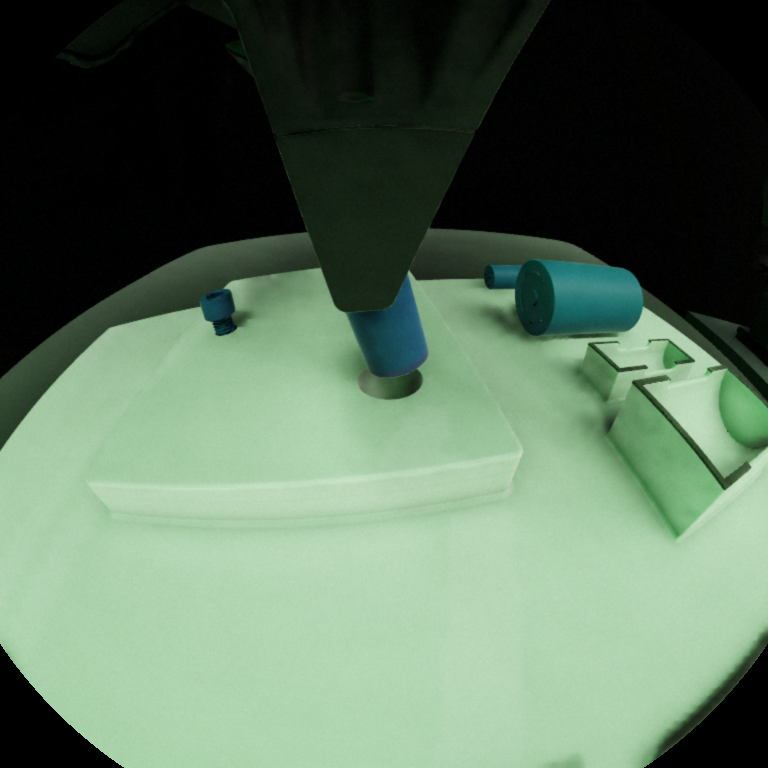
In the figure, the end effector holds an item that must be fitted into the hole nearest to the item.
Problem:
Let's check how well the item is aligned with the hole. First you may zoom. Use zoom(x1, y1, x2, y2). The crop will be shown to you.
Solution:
zoom(330, 280, 470, 420)
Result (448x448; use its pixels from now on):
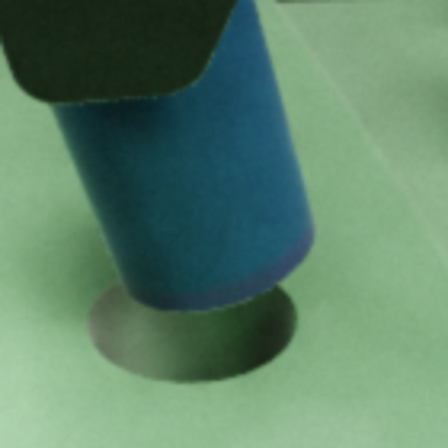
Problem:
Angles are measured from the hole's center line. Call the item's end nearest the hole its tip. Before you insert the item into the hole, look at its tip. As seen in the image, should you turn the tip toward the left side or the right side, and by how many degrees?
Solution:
The left side, 14 degrees
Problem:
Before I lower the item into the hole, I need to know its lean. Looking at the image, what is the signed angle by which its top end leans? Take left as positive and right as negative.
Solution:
14°
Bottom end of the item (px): [217, 251]
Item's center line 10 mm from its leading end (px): [183, 144]
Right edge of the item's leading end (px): [316, 229]
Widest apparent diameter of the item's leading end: 202 px
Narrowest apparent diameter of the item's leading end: 111 px
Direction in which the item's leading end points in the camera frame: [0.28, 0.75, 0.60]
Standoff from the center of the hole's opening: 5 mm
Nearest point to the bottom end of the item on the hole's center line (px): [190, 261]
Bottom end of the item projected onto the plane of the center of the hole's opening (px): [218, 305]
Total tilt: 14 degrees
